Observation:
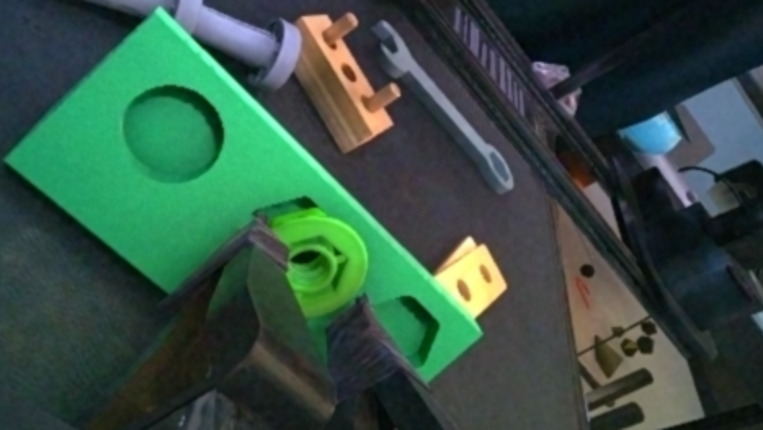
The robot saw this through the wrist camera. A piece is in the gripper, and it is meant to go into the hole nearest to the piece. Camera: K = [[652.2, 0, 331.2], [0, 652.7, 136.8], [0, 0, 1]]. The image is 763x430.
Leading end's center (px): (302, 245)
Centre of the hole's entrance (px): (290, 244)
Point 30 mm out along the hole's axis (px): (301, 296)
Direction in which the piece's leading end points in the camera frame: [-0.17, -0.40, 0.90]
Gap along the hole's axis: 2 mm
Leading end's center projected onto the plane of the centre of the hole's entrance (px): (301, 242)
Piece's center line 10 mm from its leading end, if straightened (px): (306, 261)
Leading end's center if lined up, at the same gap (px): (291, 247)
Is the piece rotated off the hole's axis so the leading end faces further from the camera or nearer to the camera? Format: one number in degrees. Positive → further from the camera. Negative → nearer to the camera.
-7
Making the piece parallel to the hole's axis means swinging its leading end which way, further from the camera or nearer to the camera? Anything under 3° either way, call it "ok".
Further
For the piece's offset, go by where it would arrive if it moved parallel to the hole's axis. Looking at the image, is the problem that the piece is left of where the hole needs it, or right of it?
It's right of it.
